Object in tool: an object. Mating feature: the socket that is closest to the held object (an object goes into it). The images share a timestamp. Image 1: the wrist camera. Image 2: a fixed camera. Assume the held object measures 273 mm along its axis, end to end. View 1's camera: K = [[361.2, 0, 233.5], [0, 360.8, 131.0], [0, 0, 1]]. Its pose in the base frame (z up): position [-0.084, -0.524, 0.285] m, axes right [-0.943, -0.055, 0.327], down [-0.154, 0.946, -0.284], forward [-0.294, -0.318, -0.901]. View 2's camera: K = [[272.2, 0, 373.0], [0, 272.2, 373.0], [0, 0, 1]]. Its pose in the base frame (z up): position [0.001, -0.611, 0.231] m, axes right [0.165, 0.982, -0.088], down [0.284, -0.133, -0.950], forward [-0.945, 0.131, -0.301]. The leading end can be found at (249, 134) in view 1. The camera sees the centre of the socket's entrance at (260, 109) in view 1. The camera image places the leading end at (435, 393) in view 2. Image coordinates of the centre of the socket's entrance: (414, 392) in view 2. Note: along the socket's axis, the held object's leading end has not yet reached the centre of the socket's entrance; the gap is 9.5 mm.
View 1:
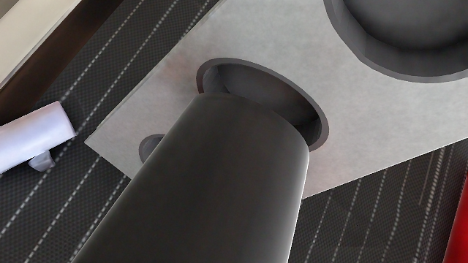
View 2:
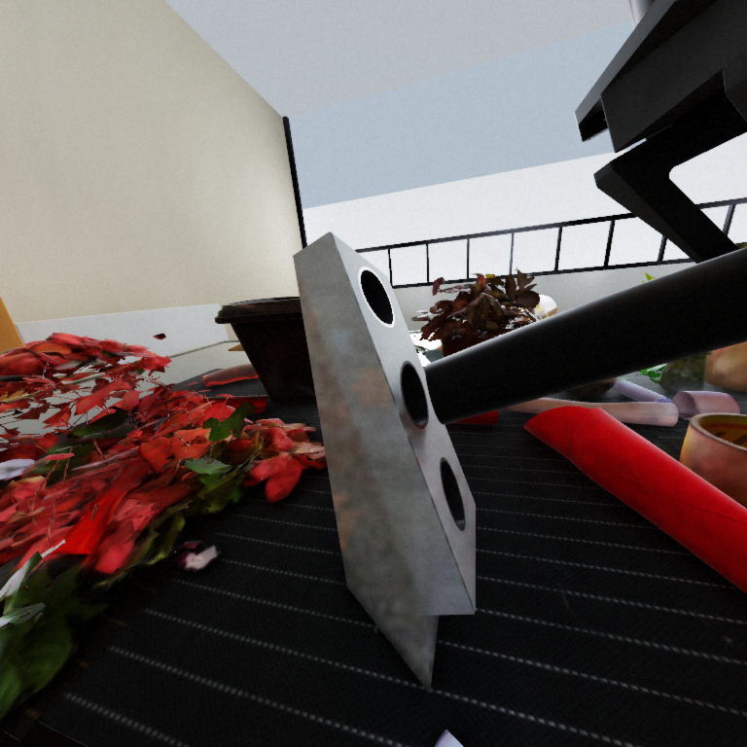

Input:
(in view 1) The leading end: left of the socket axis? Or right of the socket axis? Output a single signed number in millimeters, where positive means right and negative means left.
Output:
-0.2

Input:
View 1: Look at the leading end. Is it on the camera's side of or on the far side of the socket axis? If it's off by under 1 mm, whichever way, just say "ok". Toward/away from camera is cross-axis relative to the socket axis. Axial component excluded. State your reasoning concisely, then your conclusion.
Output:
View 1: leading end at (249, 134), socket at (260, 109)
View 2: leading end at (435, 393), socket at (414, 392)
Let g be the gap along the axis, d the offset away from view 1's camera, and s the offset to the right in view 1
s ≈ -0.2 mm
In view 1 it looks 9.2 mm out along the axis: 0.65 g + 0.76 d = 9.2
In view 2 it looks 9.7 mm out along the axis: 0.97 g + 0.14 d + 0.21 s = 9.7
Solving: g = 9.5 mm, d = 4.0 mm
So: far side

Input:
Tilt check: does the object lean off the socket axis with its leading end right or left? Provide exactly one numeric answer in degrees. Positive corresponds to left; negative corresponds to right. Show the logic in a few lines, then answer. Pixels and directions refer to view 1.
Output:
Leading end at (249, 134)
30 mm back along its center line: (218, 202)
If it were straight, that would be at (220, 203)
The difference has a component of 2.8 px left
At about 3.58 px/mm, that's 2.8 / 3.58 = 0.8 mm
Its rear end leans asin(0.8 / 30) = 2° that way, so its leading end points right
So: -2

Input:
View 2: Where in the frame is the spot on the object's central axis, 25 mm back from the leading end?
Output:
(483, 377)

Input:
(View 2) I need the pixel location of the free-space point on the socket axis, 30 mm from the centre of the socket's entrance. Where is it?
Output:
(471, 373)

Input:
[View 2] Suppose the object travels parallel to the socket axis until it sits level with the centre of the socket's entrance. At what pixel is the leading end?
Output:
(418, 398)

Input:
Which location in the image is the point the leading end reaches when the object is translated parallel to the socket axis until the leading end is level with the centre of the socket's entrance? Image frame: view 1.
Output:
(256, 117)

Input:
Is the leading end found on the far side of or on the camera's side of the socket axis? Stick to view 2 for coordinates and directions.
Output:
far side
